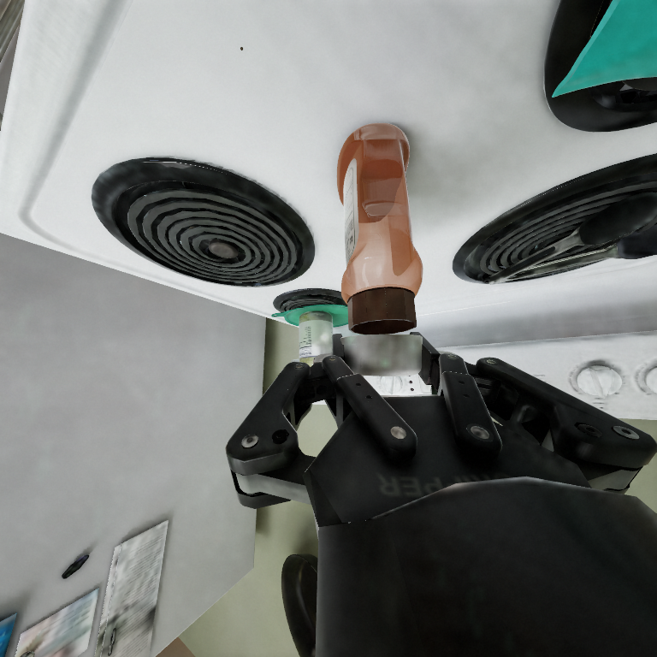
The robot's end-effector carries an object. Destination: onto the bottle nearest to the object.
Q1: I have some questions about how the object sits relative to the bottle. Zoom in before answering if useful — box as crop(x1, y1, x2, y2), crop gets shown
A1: crop(290, 280, 440, 430)
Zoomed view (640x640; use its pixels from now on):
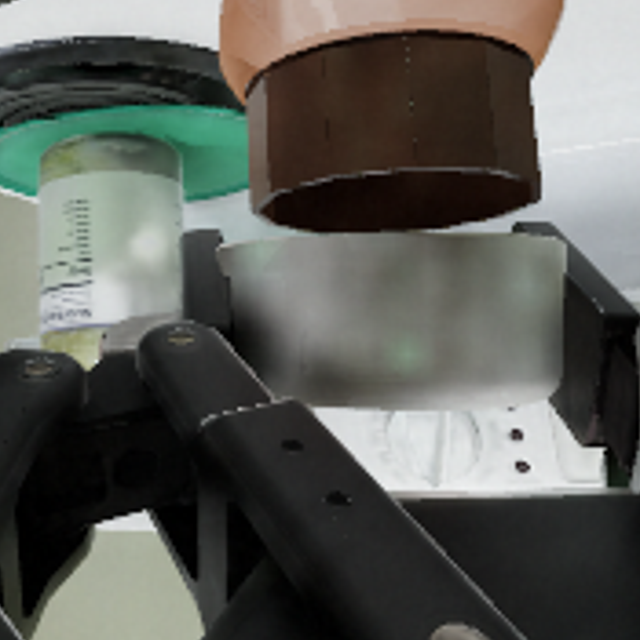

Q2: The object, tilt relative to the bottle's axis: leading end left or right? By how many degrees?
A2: right, 2°

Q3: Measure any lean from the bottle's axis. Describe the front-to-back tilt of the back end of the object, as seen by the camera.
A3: Leaning away from the camera

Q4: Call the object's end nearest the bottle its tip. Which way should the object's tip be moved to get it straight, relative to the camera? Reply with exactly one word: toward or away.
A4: away

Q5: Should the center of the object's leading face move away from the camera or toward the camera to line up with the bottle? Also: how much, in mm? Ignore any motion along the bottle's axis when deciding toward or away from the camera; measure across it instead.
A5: Can't tell exactly from this view: probably between 2.0 mm toward and 10.0 mm away. I'd look again from closer, or from another side.
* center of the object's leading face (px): [383, 246]
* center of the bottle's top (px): [393, 207]
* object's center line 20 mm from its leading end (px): [386, 371]
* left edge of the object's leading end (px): [217, 249]
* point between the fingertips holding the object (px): [359, 265]
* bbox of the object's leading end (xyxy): [215, 231, 565, 257]
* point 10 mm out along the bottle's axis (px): [397, 265]
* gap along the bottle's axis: 7.7 mm
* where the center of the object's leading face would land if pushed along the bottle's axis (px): [380, 200]
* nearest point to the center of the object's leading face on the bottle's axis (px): [397, 251]
